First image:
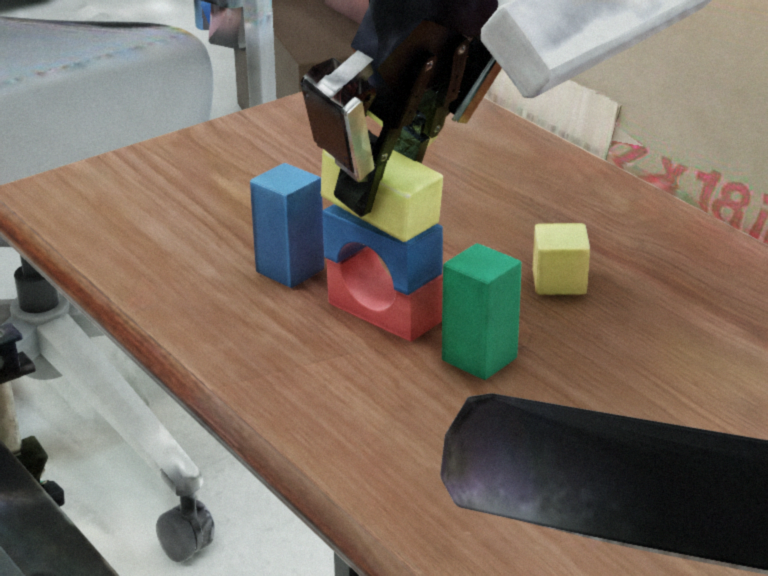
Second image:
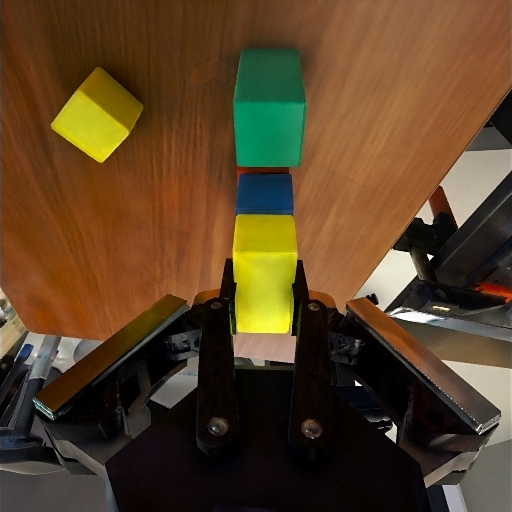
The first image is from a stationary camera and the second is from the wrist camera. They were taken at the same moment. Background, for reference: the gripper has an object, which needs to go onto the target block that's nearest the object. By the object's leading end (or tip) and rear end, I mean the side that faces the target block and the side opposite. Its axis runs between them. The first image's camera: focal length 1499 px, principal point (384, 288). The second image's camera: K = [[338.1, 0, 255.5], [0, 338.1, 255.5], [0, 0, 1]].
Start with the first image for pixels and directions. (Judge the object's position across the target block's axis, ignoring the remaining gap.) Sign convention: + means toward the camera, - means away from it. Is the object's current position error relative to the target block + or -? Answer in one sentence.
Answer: The error is -.
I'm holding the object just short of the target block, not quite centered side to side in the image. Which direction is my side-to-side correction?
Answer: Rightward.
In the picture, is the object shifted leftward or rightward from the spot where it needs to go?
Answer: It's shifted leftward.
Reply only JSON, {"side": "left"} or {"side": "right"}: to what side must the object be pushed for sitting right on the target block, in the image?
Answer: {"side": "right"}
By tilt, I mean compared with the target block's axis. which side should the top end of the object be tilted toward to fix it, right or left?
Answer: left
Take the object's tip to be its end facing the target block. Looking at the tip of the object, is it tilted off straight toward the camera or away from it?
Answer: Away
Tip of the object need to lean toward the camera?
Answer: Yes
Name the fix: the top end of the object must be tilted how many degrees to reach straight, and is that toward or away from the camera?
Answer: 4 degrees away from the camera
